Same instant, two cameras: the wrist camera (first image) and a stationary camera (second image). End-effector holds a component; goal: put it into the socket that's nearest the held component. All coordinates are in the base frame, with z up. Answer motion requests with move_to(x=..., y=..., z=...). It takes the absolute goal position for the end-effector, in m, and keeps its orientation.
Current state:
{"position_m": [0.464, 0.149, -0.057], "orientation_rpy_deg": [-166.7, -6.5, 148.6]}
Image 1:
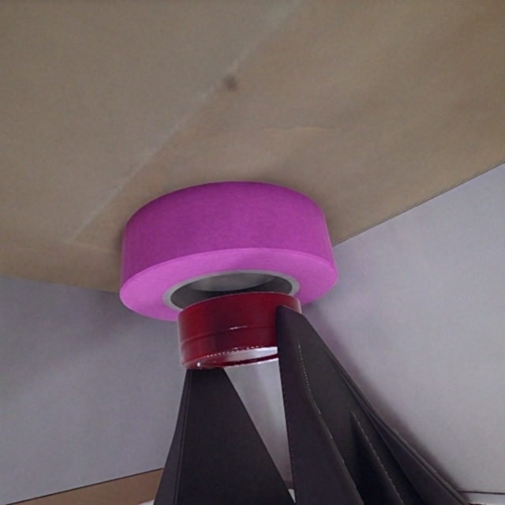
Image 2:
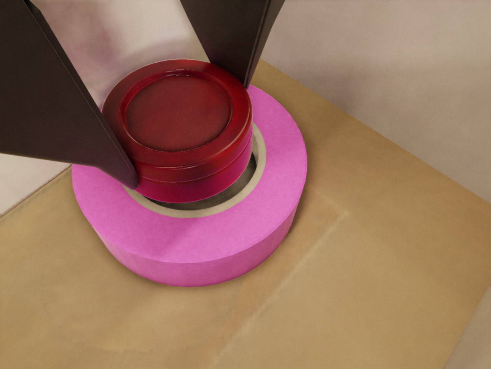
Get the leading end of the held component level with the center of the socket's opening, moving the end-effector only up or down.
move_to(x=0.464, y=0.149, z=-0.064)
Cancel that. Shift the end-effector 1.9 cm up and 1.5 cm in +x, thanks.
move_to(x=0.479, y=0.149, z=-0.038)
